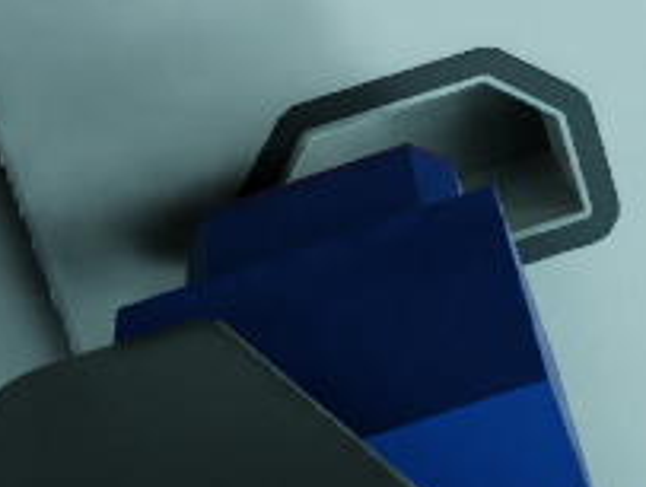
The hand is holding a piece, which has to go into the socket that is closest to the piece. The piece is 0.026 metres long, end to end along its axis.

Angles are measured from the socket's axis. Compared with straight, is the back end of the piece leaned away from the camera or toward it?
Away from the camera

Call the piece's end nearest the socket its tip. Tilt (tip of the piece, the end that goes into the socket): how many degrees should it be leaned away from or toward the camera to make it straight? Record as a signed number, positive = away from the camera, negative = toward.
11°

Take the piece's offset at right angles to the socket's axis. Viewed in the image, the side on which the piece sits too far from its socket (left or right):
Left

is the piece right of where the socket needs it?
no

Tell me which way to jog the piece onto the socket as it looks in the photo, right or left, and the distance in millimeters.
Right, 6.0 millimeters
